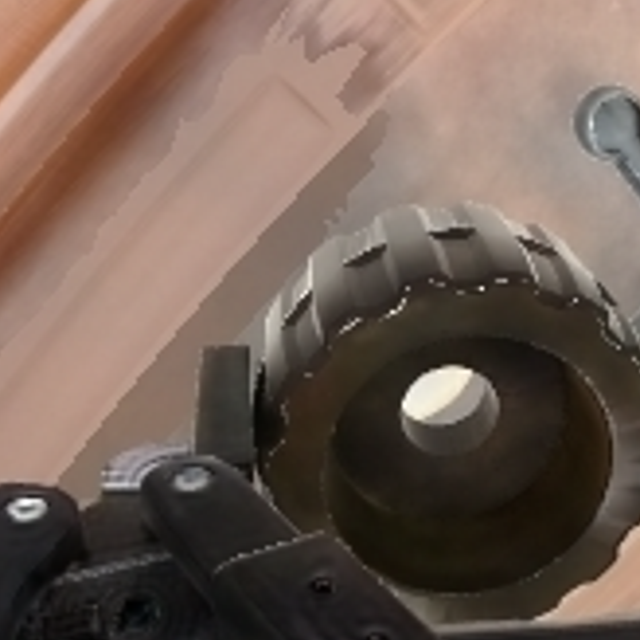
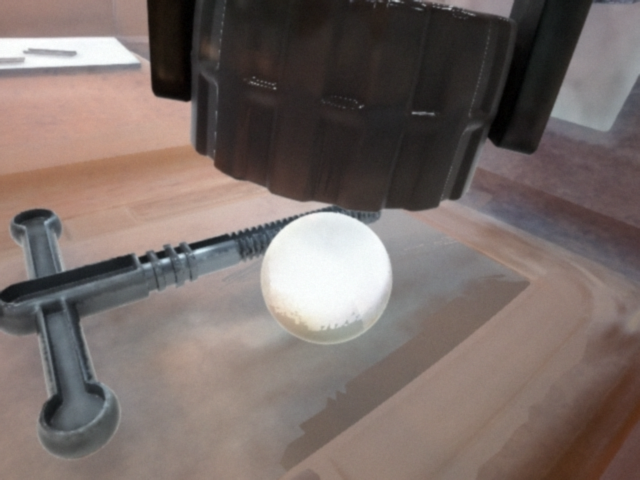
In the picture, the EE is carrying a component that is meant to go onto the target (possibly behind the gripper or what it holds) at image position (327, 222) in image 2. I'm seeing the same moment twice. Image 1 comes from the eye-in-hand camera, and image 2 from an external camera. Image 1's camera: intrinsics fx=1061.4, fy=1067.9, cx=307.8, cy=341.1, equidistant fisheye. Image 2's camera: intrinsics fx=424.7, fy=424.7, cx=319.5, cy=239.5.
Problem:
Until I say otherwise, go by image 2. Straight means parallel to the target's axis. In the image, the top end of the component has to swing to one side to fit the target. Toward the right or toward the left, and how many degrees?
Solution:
Toward the left, 9°

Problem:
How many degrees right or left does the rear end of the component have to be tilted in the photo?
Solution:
9° left.

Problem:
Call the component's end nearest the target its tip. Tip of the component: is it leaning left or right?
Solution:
Left.

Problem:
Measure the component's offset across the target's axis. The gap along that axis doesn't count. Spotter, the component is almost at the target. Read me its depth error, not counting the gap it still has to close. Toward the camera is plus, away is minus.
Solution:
+4 mm

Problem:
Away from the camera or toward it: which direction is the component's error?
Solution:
Toward the camera.

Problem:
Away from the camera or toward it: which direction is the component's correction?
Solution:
Away from the camera.

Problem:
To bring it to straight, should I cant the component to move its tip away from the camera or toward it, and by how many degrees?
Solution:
Tip away from the camera, 3°

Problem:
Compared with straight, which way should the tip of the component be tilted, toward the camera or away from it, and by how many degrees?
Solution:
Away from the camera, 3°

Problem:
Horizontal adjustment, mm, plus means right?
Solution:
-1 mm
